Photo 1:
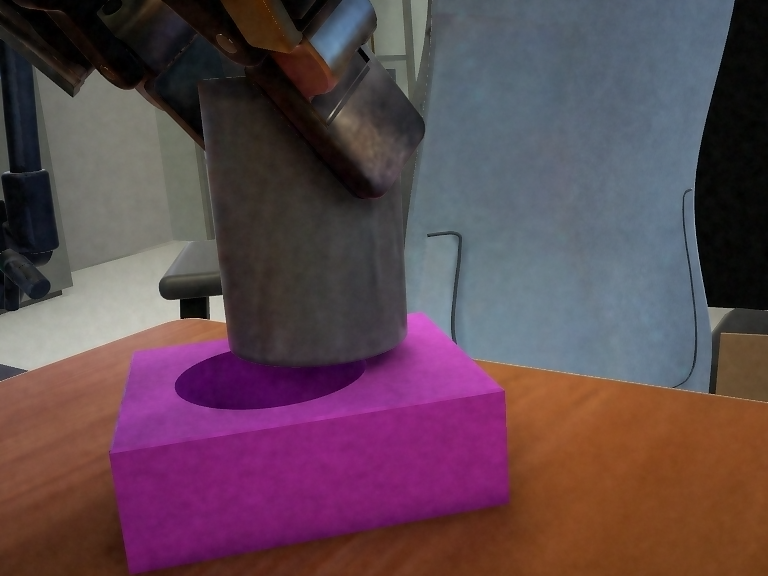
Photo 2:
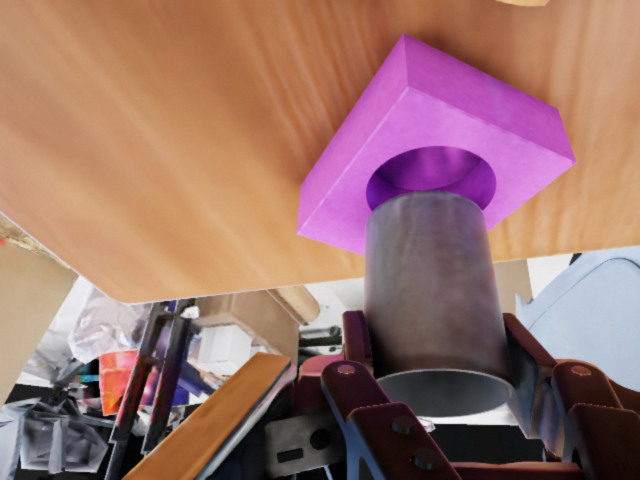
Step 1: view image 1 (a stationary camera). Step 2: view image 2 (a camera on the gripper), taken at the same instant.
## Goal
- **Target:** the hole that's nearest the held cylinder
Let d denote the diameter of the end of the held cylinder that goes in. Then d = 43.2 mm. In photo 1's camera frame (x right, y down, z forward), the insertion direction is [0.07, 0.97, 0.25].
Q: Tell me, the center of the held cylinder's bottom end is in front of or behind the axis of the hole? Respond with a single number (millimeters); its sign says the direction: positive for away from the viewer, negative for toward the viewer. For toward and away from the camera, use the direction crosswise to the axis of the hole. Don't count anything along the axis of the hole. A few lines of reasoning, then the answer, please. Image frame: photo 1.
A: Photo 1: leading end at (319, 337), hole at (271, 371)
Photo 2: leading end at (424, 228), hole at (429, 193)
Let g be the gap along the axis, d the offset away from photo 1's camera, and s the offset to the right in photo 1
s ≈ 11.9 mm
In photo 1 it looks 6.7 mm out along the axis: 0.94 g + 0.33 d - 0.01 s = 6.7
In photo 2 it looks -3.3 mm across the axis (right is positive): 0.72 d - 0.69 s = -3.3
Solving: g = 4.9 mm, d = 6.8 mm
Answer: +6.8
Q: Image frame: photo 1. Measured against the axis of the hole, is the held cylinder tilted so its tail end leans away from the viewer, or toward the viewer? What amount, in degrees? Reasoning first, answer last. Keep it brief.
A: If it were straight, the held cylinder would be seen about 73° from end-on
It's seen about 73° from end-on
Its tail end leans 73 - 73 = 0°
Answer: 0°
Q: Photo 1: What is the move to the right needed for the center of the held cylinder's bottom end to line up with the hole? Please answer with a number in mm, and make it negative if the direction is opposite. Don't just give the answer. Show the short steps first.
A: Leading end at (319, 337), hole at (271, 371)
Gap along the axis ≈ 4.7 mm
Pushed straight in, it lands at (320, 356)
Its miss has a component of 50.6 px to the right
Scale that way ≈ 4.23 px/mm
Offset = 50.6 / 4.23 = 12.0 mm
Answer: -12.0
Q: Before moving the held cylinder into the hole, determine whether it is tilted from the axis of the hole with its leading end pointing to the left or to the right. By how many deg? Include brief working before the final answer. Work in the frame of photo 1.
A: Leading end at (319, 337)
30 mm back along its center line: (308, 214)
If it were straight, that would be at (306, 215)
The difference has a component of 2.0 px to the right
At about 4.32 px/mm, that's 2.0 / 4.32 = 0.5 mm
Its tail end leans asin(0.5 / 30) = 1° that way, so its leading end points to the left
Answer: 1° left
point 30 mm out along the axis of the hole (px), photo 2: (437, 265)
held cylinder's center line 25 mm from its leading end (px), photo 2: (428, 287)
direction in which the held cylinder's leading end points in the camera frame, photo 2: [0.06, -0.82, 0.57]
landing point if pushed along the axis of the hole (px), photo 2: (423, 217)
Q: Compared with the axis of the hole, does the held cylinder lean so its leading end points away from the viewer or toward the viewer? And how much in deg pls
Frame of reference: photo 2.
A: 1° toward
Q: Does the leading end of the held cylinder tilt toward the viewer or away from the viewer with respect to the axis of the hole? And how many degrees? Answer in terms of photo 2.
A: 1° toward
